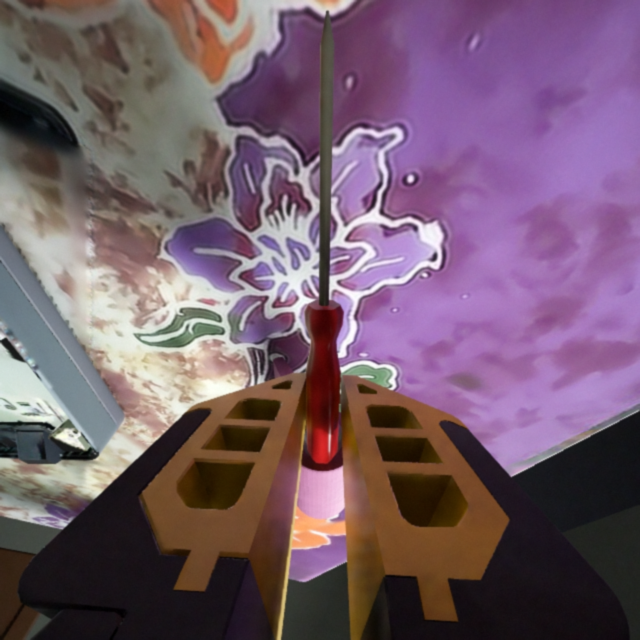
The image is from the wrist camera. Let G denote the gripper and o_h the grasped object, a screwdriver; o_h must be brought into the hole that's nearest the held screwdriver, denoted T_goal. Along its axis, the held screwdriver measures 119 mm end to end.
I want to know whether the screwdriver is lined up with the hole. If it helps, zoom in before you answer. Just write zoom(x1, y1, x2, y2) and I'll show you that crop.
zoom(190, 360, 410, 580)
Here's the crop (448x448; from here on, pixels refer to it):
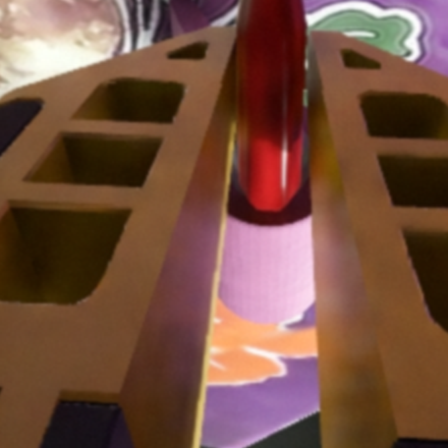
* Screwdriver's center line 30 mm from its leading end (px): [270, 54]
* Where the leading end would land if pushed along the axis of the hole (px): [269, 202]
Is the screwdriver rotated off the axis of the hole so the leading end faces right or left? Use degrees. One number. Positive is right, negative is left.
0
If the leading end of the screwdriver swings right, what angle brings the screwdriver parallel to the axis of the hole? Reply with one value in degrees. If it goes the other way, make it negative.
0
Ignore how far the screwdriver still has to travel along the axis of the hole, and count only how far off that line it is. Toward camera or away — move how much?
9.5 mm away from the camera.
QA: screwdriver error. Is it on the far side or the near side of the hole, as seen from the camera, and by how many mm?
Near side, 9.5 mm
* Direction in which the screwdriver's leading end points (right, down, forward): [-0.01, 0.92, 0.39]
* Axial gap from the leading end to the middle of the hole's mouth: 2.6 mm
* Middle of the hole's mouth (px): [269, 154]
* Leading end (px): [269, 194]
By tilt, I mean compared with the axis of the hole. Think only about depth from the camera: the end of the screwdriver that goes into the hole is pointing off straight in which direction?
Toward the camera
